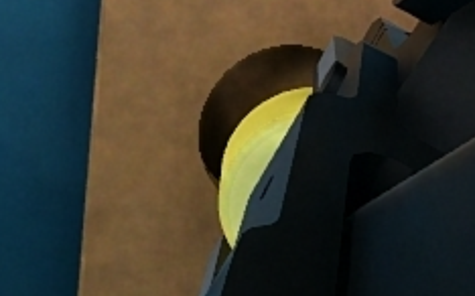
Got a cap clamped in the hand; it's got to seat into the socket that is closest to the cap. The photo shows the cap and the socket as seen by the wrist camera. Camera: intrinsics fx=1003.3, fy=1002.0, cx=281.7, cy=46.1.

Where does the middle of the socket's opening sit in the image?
[288, 133]
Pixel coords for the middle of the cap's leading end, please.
[313, 172]
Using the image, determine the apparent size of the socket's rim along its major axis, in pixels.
180 px
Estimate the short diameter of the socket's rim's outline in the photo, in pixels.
170 px
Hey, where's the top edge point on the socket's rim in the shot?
[288, 44]
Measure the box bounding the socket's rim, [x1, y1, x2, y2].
[198, 44, 375, 218]
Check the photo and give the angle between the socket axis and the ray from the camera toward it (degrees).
19°
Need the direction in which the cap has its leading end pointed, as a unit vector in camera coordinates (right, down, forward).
[-0.02, -0.25, 0.97]
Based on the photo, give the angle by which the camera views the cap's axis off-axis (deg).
22°
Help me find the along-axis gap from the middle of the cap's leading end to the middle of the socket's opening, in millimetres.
11.1 mm
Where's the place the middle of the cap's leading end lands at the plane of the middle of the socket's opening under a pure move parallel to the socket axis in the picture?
[300, 152]
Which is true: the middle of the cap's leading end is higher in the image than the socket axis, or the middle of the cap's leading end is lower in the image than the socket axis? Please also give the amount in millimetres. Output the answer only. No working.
lower, 3.5 mm
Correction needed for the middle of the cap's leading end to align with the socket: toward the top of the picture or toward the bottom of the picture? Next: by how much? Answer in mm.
up, 3.5 mm
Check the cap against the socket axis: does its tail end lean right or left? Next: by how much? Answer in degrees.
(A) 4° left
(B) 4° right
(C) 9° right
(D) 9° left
D
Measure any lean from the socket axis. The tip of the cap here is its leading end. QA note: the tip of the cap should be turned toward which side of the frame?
Left
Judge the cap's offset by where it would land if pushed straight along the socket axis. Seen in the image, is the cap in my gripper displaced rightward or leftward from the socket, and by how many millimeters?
Rightward, 2.0 mm
